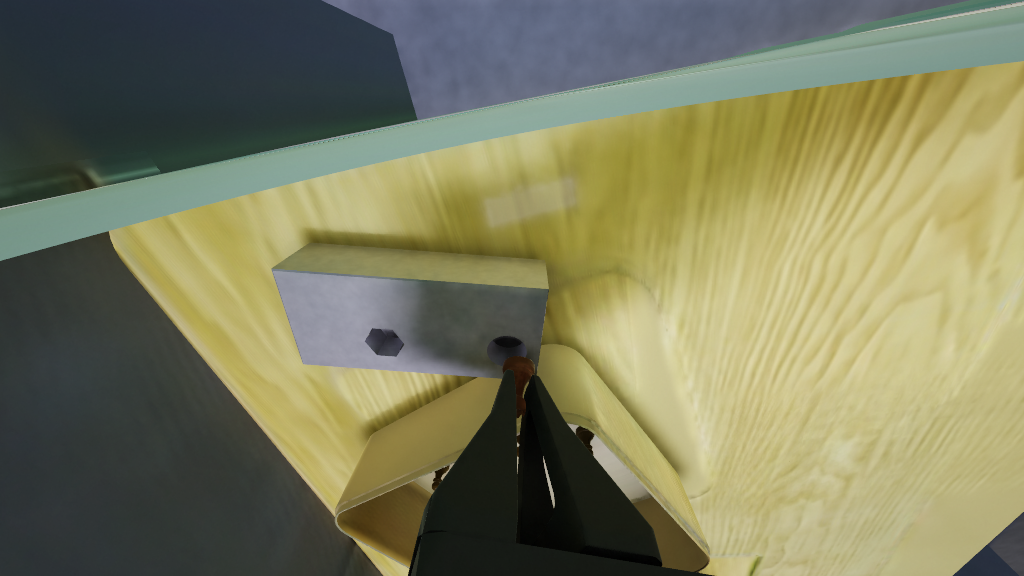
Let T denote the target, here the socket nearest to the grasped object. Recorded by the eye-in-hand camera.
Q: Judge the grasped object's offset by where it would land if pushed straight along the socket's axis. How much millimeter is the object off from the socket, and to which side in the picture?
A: 6.2 mm to the right

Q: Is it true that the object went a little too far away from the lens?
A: Yes

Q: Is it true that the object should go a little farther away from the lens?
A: No

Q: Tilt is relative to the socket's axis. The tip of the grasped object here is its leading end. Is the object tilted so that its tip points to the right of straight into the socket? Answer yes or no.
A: yes

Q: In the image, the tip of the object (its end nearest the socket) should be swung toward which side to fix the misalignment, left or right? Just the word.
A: left

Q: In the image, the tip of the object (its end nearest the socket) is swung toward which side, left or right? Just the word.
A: right

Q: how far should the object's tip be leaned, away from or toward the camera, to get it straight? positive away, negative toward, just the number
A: +12°
